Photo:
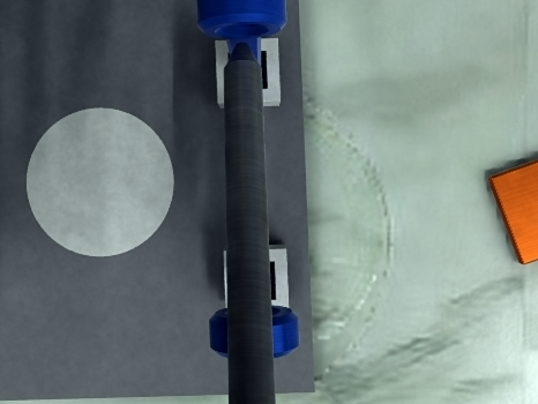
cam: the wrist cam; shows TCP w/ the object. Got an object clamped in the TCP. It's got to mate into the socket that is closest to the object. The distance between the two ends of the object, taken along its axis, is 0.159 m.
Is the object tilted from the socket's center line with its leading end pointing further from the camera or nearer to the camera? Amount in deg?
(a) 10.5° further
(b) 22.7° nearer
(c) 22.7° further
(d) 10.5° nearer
c
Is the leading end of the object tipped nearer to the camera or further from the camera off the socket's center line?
Further
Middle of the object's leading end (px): (241, 45)
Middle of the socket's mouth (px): (242, 30)
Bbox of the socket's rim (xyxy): [216, 24, 268, 36]
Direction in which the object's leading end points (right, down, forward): [-0.02, -0.92, 0.40]
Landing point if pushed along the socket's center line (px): (241, 32)
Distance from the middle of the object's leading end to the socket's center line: 2.5 mm
